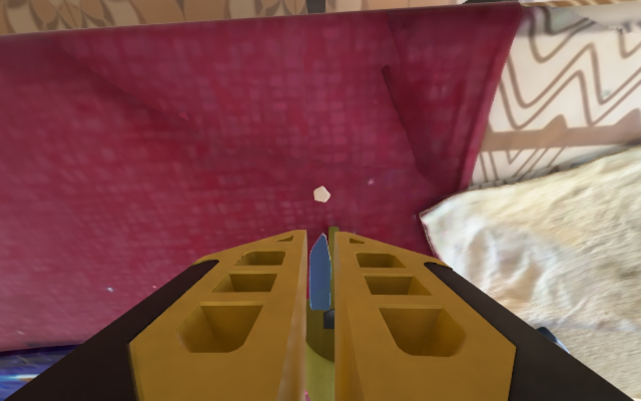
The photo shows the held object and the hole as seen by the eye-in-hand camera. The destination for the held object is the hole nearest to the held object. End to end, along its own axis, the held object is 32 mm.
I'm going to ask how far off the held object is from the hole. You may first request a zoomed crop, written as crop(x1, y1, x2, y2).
crop(240, 240, 380, 380)
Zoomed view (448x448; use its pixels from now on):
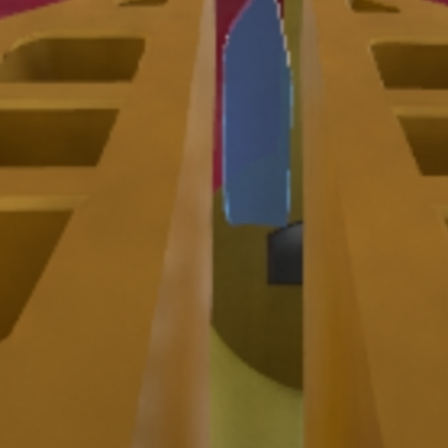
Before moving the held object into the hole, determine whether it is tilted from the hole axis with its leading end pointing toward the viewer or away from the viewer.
toward
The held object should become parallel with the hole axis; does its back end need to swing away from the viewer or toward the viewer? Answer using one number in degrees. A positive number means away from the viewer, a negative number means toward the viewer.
-17
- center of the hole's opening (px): (322, 250)
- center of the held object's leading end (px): (257, 219)
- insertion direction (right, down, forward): [0.00, 0.89, 0.46]
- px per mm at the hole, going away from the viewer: 7.2
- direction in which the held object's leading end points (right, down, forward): [-0.01, 0.98, 0.18]
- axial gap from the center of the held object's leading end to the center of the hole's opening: 5.5 mm
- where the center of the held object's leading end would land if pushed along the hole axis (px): (257, 246)
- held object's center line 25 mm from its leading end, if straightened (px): (257, 71)
